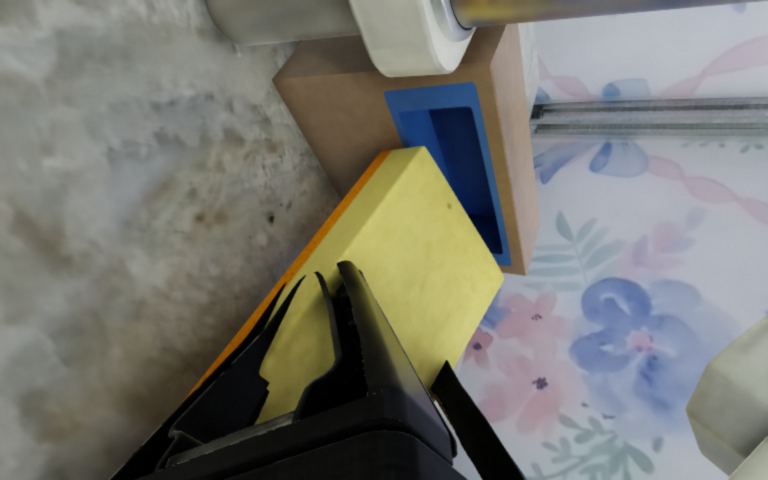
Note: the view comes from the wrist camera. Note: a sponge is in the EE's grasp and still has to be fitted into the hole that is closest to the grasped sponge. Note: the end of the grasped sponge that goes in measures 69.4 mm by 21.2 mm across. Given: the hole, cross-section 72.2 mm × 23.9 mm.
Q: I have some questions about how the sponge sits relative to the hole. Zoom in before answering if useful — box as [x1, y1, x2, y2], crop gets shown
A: [290, 10, 700, 420]
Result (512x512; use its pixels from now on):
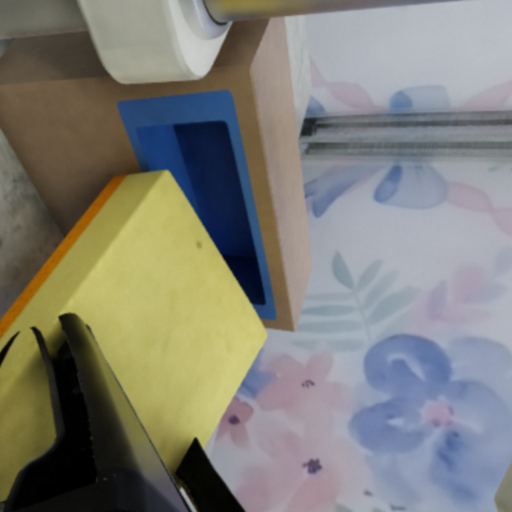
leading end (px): x=198, y=257
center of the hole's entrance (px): x=208, y=226
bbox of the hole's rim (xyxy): [133, 121, 267, 305]
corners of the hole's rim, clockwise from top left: x=133, y=124, x=227, y=121, x=267, y=305, x=196, y=297
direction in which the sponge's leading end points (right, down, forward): [0.54, -0.76, 0.36]
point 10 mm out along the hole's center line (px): x=198, y=253
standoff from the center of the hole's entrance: 4.6 mm
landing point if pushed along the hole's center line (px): x=203, y=245
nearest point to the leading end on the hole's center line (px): x=204, y=238
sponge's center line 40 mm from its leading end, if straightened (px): x=153, y=376

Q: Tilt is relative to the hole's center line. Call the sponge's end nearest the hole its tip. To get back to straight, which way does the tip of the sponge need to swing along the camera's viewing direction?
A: Away from the camera

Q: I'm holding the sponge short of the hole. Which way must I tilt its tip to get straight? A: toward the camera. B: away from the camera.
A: B

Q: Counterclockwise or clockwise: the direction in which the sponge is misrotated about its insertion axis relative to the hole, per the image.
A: counterclockwise

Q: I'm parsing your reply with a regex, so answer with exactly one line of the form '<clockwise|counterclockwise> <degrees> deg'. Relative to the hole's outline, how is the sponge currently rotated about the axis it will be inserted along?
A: counterclockwise 14 deg

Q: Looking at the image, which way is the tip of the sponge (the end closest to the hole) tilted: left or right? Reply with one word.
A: right

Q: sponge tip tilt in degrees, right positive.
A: 11

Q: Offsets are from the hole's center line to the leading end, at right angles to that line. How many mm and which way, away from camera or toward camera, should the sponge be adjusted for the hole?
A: 9.5 mm toward the camera.

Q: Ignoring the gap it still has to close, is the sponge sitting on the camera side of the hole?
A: No
